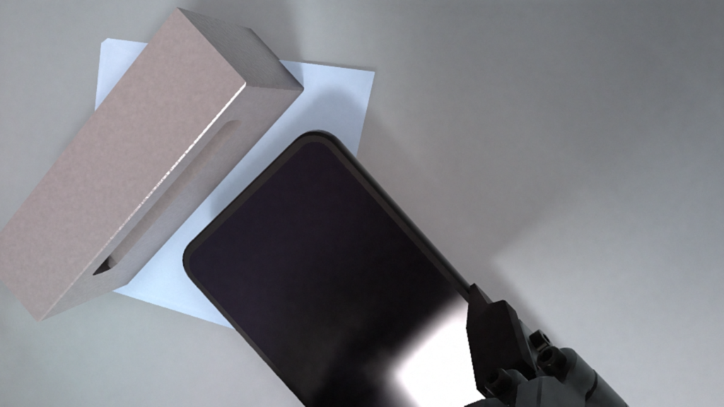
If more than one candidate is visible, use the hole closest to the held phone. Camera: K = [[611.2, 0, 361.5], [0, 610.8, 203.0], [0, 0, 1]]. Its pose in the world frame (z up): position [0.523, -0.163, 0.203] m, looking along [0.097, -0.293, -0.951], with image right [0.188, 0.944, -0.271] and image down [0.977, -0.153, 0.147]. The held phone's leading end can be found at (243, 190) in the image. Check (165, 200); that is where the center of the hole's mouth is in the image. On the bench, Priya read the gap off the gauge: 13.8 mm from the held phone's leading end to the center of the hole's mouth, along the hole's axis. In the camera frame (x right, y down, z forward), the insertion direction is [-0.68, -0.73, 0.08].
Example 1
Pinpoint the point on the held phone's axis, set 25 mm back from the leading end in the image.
(294, 247)
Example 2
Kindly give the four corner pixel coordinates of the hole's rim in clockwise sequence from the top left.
(227, 120), (245, 119), (113, 268), (89, 277)
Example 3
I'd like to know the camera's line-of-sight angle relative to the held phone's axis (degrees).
82°
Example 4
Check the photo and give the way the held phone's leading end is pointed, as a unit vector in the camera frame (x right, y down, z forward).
[-0.67, -0.74, -0.01]
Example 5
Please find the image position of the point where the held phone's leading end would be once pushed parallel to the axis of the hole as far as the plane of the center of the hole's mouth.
(215, 159)
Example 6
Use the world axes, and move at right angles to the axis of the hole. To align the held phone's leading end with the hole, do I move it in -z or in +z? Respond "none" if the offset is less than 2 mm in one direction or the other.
+z
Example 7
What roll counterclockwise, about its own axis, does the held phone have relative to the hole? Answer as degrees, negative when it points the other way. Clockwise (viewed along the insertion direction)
-1
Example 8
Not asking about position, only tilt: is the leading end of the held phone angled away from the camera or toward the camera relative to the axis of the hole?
Toward
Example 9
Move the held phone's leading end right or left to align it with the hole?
Left
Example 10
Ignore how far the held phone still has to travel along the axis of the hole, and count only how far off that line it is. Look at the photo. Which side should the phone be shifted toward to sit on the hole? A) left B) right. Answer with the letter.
A
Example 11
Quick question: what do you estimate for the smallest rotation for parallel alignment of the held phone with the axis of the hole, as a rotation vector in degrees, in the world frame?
[3, -4, 2]
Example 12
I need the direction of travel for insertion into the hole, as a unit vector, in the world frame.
[-0.83, -0.55, 0.00]
